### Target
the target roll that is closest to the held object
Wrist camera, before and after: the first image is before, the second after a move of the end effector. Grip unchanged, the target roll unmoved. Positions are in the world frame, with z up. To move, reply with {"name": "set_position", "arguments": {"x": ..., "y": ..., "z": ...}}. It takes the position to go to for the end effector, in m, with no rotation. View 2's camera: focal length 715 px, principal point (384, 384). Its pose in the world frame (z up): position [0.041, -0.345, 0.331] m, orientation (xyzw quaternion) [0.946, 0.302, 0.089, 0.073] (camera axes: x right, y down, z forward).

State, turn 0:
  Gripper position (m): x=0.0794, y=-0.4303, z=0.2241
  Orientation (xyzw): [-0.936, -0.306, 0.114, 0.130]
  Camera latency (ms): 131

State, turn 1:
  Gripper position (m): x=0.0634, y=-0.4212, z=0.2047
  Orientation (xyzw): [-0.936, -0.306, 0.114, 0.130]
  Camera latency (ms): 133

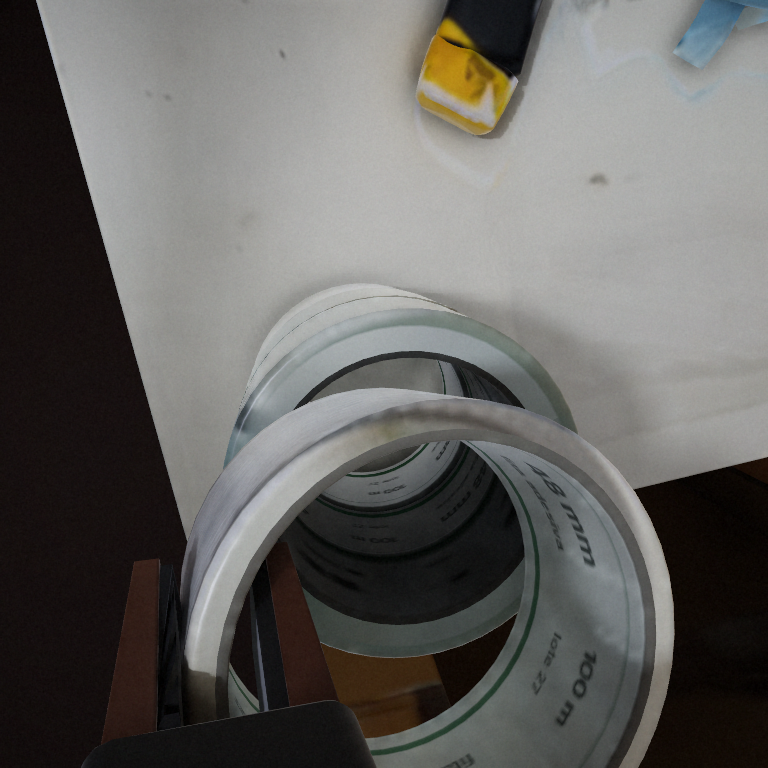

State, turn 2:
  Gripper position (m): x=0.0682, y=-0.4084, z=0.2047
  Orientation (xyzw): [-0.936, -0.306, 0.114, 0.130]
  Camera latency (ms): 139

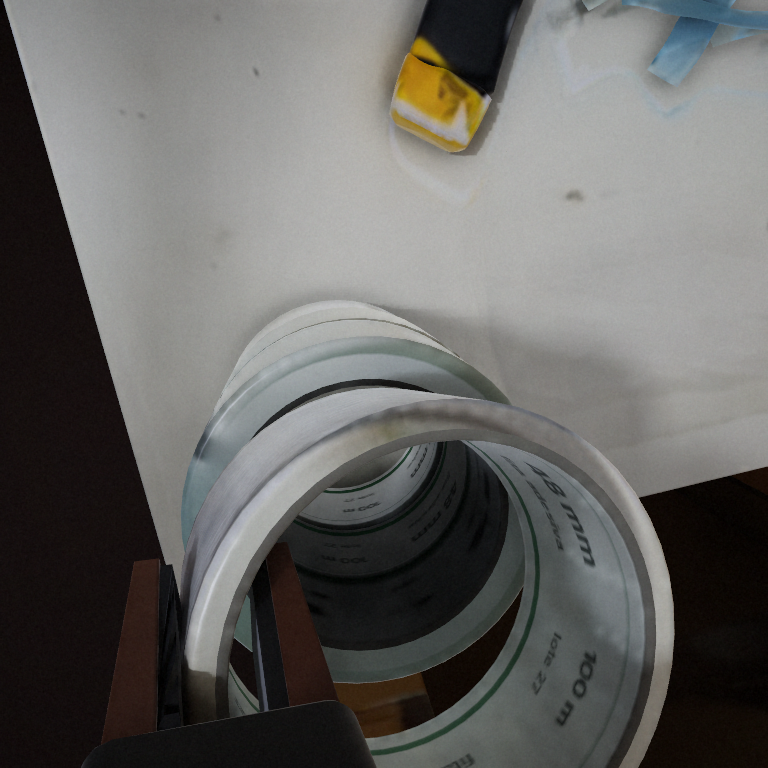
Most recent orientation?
[-0.936, -0.306, 0.114, 0.130]
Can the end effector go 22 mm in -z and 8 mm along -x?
{"name": "set_position", "arguments": {"x": 0.0602, "y": -0.4084, "z": 0.1827}}
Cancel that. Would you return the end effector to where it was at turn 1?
{"name": "set_position", "arguments": {"x": 0.0634, "y": -0.4212, "z": 0.2047}}
